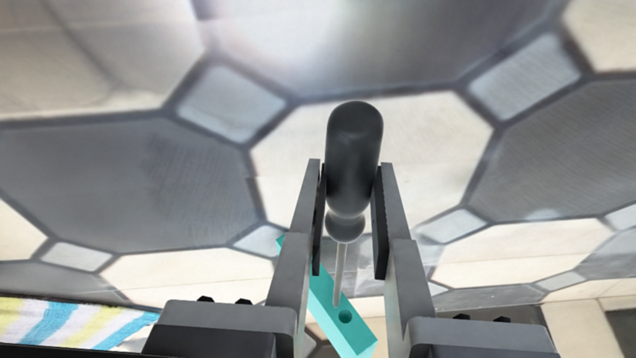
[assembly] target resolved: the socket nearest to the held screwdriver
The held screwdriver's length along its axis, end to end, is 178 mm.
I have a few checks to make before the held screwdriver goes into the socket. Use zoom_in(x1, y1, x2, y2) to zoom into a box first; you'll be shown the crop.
zoom_in(280, 240, 380, 340)
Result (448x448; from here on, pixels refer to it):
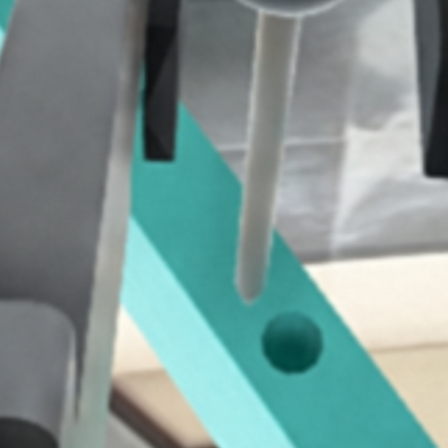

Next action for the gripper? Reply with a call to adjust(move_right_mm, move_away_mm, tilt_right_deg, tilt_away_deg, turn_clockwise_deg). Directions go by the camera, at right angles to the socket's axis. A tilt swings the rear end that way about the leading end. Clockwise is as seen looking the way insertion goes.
adjust(7.0, -1.8, -1, 0, 0)

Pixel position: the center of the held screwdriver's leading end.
(248, 300)

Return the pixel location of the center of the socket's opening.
(292, 342)

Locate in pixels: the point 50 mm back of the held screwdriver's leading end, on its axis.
(263, 168)

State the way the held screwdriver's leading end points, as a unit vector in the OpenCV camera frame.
[0.00, 0.57, 0.82]

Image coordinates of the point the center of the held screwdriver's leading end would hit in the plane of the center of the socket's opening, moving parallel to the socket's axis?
(246, 323)

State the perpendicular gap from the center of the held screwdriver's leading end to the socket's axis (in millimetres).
7.2 mm
